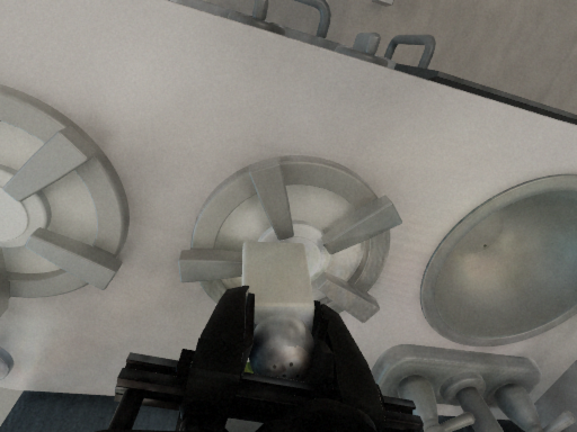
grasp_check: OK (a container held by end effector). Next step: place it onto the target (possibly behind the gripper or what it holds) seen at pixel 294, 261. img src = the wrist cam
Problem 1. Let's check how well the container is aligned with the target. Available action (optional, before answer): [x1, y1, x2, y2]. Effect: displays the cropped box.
[110, 70, 450, 410]
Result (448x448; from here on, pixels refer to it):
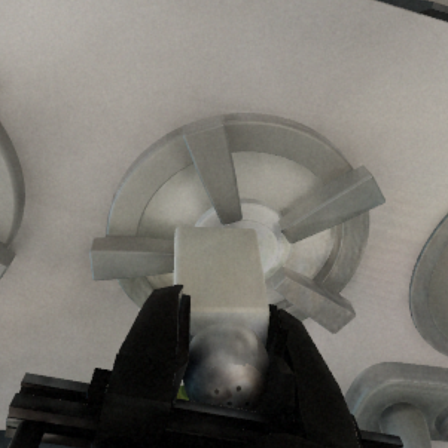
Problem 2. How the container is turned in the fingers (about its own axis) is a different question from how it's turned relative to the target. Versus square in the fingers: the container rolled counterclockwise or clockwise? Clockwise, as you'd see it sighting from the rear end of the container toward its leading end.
Counterclockwise
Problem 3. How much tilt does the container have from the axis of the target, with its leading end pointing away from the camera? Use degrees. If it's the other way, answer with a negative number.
+9
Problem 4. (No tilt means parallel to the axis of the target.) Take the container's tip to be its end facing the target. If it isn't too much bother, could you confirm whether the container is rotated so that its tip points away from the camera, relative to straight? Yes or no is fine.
Yes
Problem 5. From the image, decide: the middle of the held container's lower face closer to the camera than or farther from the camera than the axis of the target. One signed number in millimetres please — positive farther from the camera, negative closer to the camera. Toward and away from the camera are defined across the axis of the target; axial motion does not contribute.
-11
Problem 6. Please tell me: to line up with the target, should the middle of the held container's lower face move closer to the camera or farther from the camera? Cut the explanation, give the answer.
Farther
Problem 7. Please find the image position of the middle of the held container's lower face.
[214, 263]
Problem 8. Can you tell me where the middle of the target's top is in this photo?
[242, 252]
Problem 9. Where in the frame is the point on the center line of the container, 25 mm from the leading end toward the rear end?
[216, 294]
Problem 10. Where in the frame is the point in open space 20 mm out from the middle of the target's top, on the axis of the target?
[248, 279]
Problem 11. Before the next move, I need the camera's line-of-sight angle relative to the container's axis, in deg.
29
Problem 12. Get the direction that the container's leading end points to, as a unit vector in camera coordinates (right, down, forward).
[-0.08, -0.33, 0.94]
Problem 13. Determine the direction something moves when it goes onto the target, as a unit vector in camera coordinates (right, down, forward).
[-0.10, -0.48, 0.87]
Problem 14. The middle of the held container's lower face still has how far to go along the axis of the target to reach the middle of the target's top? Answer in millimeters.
19 mm
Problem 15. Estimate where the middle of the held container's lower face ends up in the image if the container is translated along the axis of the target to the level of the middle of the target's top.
[212, 239]
